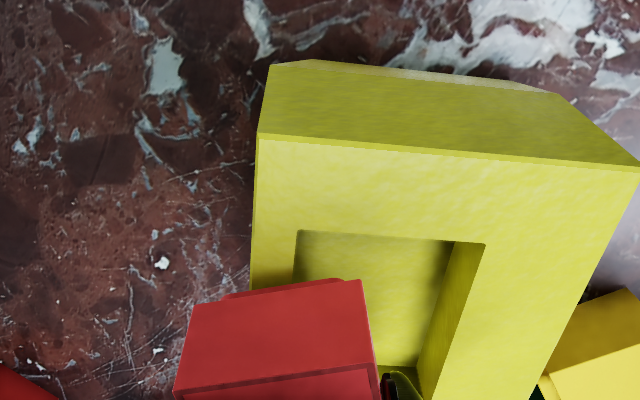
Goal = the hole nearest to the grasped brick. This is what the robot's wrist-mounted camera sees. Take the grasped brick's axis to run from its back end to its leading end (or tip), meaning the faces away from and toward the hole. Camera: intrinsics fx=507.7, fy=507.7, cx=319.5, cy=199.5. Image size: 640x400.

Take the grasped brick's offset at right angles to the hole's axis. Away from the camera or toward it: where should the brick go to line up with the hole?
Toward it
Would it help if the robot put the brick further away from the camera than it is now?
No
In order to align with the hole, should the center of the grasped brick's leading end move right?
Yes
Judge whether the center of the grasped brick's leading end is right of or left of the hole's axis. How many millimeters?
15.4 mm left
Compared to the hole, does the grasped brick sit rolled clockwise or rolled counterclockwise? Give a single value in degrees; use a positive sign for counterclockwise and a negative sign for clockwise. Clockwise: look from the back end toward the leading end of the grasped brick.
16
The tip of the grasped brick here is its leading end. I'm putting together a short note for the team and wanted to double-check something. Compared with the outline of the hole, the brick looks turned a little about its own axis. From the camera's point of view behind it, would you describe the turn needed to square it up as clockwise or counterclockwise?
Clockwise
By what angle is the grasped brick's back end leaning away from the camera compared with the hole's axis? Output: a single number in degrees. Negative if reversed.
1
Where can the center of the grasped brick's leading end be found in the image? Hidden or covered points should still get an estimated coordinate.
(301, 356)
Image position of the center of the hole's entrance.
(370, 334)
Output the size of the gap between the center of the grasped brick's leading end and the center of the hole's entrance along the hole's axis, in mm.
2.0
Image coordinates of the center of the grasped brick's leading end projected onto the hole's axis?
(371, 341)
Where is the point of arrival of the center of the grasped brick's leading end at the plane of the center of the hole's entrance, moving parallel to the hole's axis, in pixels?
(301, 349)
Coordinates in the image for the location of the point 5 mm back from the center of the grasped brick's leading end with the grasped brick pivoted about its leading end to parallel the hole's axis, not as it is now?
(301, 375)
